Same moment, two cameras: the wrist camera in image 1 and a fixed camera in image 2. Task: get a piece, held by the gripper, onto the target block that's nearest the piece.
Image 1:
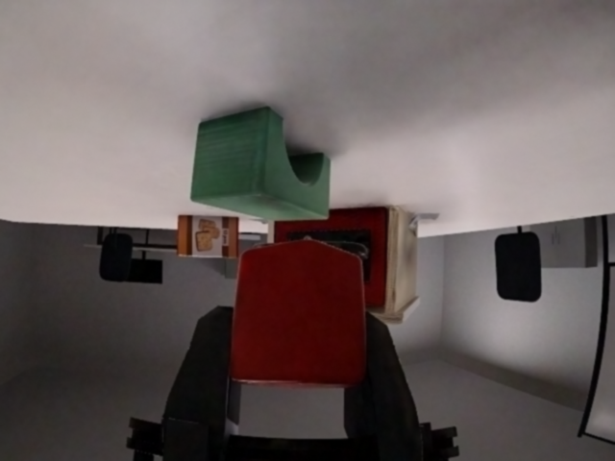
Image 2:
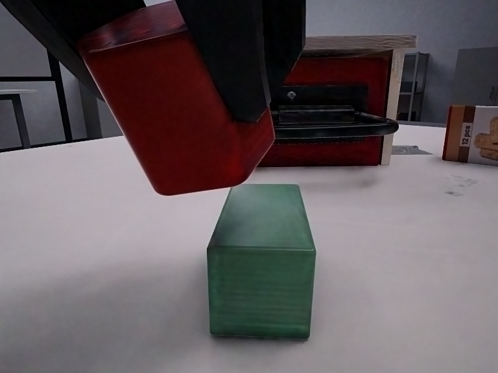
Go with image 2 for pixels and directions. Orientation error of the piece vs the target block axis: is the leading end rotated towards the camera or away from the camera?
Away
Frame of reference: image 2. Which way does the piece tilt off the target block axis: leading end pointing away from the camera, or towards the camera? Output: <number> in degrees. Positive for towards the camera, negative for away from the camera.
-23
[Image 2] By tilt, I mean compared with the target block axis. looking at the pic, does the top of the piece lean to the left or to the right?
left
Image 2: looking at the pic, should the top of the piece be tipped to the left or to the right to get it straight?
right
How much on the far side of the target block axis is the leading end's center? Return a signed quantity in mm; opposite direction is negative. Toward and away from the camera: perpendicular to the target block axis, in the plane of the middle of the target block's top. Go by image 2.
-5.3
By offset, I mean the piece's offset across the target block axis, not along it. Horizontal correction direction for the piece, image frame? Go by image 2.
right
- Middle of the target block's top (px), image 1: (268, 211)
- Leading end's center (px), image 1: (300, 266)
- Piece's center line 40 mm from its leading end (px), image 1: (296, 383)
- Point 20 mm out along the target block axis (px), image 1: (267, 262)
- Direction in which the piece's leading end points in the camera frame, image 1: [0.02, -0.86, 0.51]
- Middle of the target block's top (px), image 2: (263, 208)
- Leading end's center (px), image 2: (207, 154)
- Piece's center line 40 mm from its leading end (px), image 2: (159, 21)
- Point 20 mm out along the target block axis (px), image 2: (263, 152)
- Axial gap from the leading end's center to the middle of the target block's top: 21.0 mm
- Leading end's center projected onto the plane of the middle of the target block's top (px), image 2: (211, 215)
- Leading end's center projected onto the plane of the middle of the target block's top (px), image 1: (301, 206)
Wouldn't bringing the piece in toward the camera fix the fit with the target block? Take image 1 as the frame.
No
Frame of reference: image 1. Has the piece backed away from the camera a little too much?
No
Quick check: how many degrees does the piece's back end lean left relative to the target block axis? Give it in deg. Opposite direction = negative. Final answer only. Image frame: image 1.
2
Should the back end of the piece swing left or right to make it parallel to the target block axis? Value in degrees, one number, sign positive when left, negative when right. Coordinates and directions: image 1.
-2
